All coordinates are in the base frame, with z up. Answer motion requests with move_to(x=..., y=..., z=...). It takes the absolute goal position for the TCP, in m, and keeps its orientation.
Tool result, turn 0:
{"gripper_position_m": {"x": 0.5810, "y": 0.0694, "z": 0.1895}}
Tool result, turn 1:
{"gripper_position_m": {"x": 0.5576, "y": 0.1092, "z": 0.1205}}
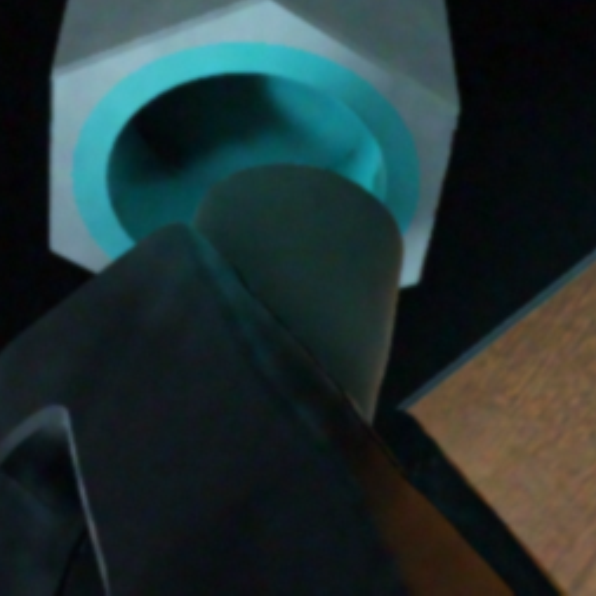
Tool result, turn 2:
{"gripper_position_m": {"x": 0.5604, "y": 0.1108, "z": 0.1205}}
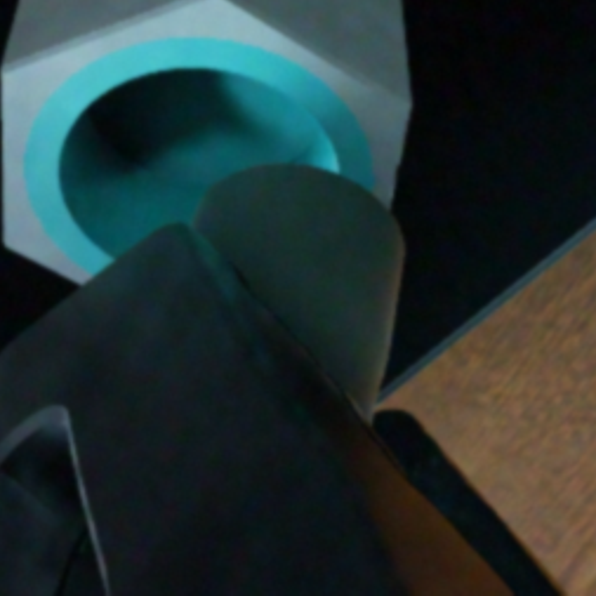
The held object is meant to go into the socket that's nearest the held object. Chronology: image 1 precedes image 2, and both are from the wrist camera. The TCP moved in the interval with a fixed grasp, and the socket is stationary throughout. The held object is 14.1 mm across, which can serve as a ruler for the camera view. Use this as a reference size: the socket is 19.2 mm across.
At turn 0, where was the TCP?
{"x": 0.5810, "y": 0.0694, "z": 0.1895}
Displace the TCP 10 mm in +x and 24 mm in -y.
move_to(x=0.5704, y=0.0868, z=0.1205)
